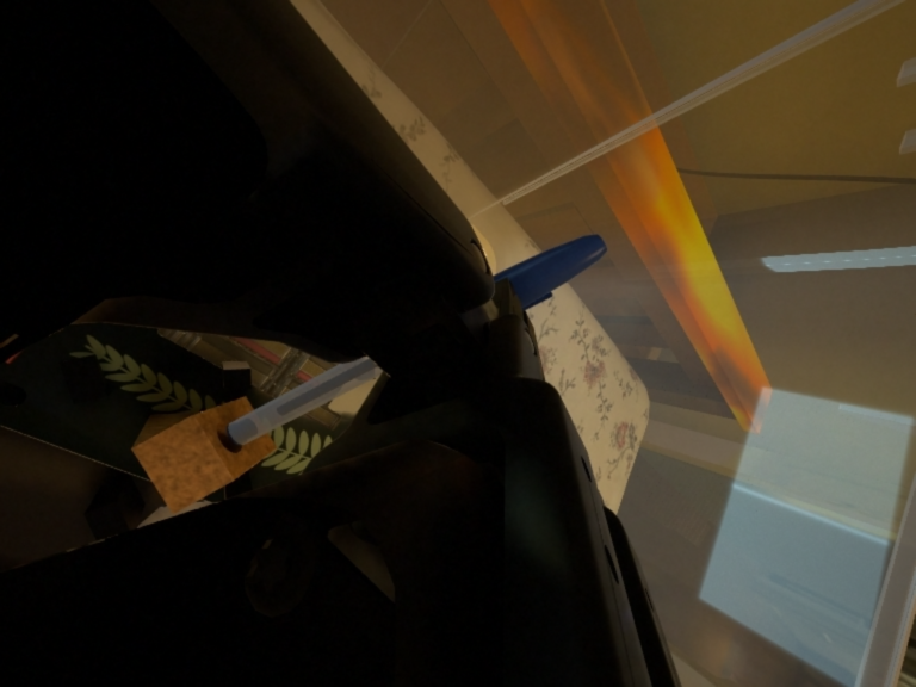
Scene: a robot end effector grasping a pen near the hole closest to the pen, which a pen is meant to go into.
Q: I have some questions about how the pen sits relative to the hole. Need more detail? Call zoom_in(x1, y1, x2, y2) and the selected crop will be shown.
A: zoom_in(180, 370, 340, 530)
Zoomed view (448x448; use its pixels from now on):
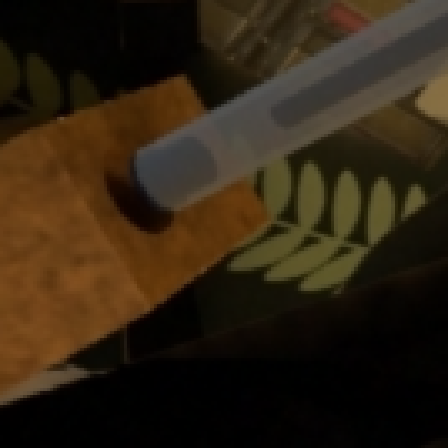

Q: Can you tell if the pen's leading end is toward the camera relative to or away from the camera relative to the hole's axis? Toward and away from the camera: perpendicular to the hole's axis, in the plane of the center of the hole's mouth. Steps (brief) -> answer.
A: Leading end at (150, 183), hole at (138, 189)
Gap along the axis ≈ 3.1 mm
Pushed straight in, it lands at (129, 195)
Its miss has a component of 11.0 px toward the camera
Scale that way ≈ 5.1 px/mm
Offset = 11.0 / 5.1 = 2.2 mm
So: toward

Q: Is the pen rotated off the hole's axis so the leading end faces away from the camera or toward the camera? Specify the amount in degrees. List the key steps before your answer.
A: If it were straight, the pen would be seen about 57° from end-on
It's seen about 40° from end-on
Its tail end leans 57 - 40 = 17° toward the camera, so its leading end points away from the camera
So: away, 17°

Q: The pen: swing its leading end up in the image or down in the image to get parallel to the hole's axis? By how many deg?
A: down, 1°
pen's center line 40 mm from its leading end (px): (377, 65)
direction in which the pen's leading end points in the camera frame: [-0.86, 0.43, 0.27]
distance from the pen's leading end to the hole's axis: 2.2 mm
